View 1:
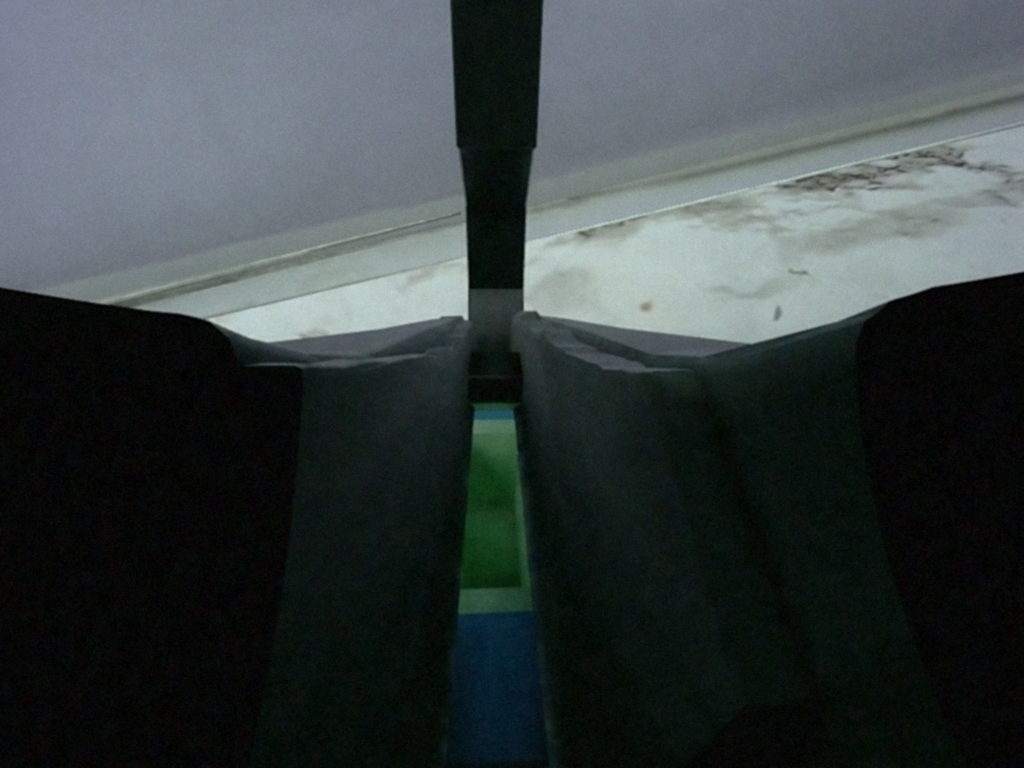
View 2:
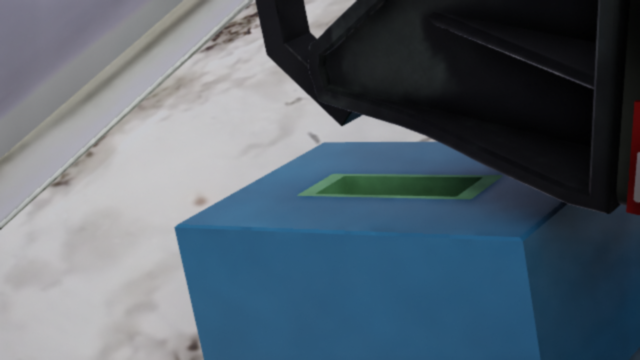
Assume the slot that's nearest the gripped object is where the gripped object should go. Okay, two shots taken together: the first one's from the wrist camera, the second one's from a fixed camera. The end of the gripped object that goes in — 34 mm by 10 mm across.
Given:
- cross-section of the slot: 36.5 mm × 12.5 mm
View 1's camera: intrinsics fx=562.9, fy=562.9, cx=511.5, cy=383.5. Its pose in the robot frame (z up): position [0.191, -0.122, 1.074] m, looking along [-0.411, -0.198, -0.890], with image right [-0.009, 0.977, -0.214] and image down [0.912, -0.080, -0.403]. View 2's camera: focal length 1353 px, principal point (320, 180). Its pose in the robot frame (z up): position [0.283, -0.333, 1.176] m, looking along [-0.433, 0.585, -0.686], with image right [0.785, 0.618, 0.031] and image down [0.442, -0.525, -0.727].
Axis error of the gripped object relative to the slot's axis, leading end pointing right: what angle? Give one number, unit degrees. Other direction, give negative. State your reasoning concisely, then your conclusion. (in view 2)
Leading end at (353, 119)
20 mm back along its center line: (336, 32)
If it were straight, that would be at (337, 31)
The difference has a component of 1.1 px left
At about 4.58 px/mm, that's 1.1 / 4.58 = 0.2 mm
Its tail end leans asin(0.2 / 20) = 1° that way, so its leading end points right
Answer: +1
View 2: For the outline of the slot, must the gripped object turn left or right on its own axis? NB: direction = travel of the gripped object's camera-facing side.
right
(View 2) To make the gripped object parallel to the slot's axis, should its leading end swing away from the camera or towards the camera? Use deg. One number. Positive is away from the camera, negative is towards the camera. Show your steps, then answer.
If it were straight, the gripped object would be seen about 76° from end-on
It's seen about 76° from end-on
Its tail end leans 76 - 76 = 0°
Answer: 0
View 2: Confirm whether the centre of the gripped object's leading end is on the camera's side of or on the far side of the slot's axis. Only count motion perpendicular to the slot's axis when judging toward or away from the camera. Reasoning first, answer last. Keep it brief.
View 2: leading end at (353, 119), slot at (397, 185)
View 1: leading end at (495, 410), slot at (493, 500)
Let g be the gap along the axis, d the offset away from view 2's camera, and s the offset to the right in view 2
s ≈ -6.9 mm
In view 2 it looks 16.2 mm out along the axis: 0.96 g + 0.29 d = 16.2
In view 1 it looks 0.1 mm across the axis (right is positive): 0.79 d + 0.61 s = 0.1
Solving: g = 15.2 mm, d = 5.5 mm
Answer: far side
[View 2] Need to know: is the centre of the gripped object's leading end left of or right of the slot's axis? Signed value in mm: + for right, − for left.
-6.9
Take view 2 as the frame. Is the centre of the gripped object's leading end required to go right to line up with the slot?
yes
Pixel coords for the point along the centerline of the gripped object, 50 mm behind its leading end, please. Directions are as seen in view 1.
(496, 123)
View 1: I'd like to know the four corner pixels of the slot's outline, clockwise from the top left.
(460, 433), (518, 432), (534, 586), (459, 589)
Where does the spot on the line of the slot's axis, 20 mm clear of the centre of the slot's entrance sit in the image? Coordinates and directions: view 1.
(494, 424)
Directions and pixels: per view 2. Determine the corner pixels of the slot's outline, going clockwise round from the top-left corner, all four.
(314, 193), (344, 175), (483, 177), (456, 196)
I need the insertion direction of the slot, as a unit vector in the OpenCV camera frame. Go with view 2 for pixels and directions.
[0.18, 0.94, 0.27]
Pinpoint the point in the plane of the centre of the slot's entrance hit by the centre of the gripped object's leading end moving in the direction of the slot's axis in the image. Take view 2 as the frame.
(365, 184)
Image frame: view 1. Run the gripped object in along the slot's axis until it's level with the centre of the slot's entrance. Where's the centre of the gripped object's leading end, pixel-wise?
(494, 465)
